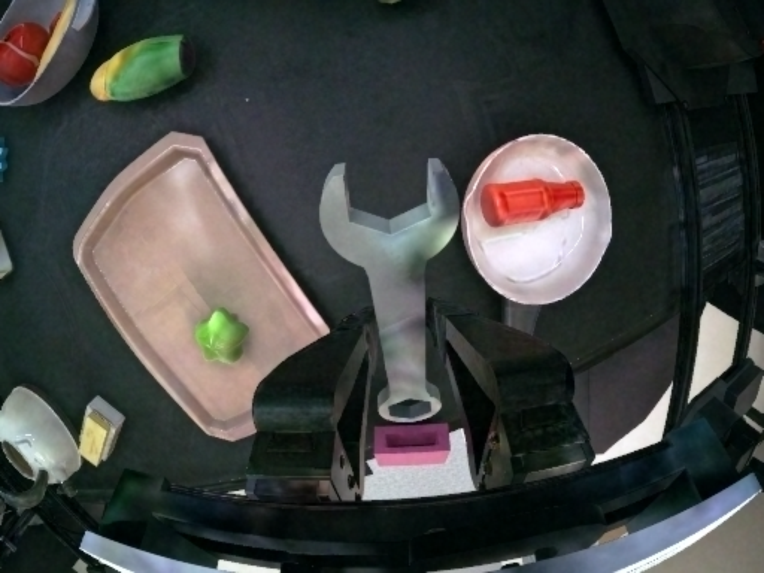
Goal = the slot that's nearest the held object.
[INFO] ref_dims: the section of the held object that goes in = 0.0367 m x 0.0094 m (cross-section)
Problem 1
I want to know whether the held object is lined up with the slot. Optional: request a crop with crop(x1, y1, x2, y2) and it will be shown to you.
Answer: crop(330, 240, 550, 460)
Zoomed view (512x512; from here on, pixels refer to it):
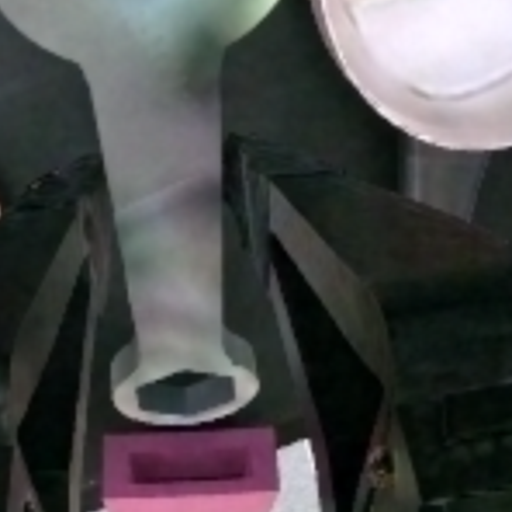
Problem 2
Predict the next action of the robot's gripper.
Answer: Tilt the held object's tail end 2.2 degrees right and 4.5 degrees toward the camera, pivoting on its leading end. Twist it 3.0 degrees clockwise, as seen from its tail end. Shift the held object 1 mm right and 9 mm toward the camera. Then guide it straight in.
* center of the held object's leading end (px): [187, 408]
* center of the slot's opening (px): [190, 465]
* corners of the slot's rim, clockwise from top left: [127, 452], [251, 446], [253, 477], [128, 483]
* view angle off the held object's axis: 24.4 degrees
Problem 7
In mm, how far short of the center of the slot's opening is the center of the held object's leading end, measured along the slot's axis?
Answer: Hard to tell at this size: roughly 8 to 34 mm. A closer look would help.
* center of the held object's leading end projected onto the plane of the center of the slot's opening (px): [186, 439]
